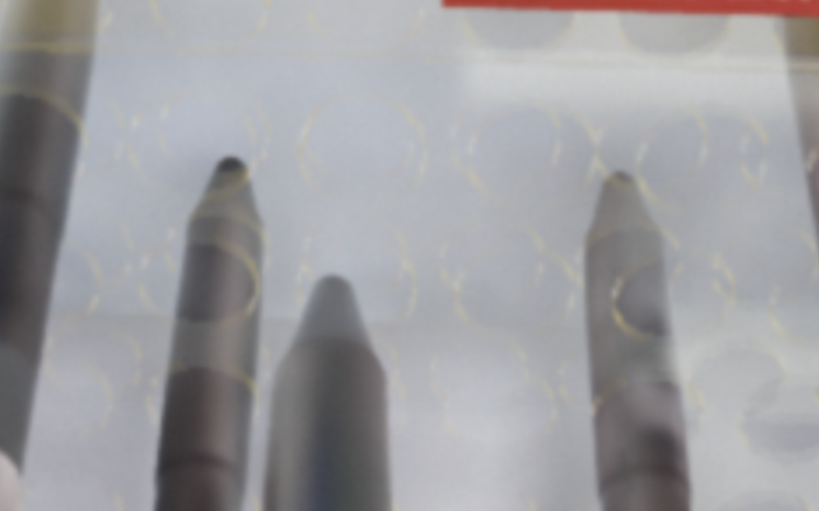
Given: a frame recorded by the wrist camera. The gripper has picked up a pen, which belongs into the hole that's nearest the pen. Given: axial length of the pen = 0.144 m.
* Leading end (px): (332,284)
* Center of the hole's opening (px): (362,156)
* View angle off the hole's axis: 34 degrees
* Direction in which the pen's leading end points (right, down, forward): [0.02, -0.78, 0.62]
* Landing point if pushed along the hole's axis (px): (337,136)
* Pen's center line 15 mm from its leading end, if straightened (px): (329,393)

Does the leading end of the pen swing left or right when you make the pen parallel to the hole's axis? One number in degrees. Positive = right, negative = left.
0

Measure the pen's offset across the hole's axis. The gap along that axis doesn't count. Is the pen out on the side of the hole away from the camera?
No

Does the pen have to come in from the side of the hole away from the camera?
No
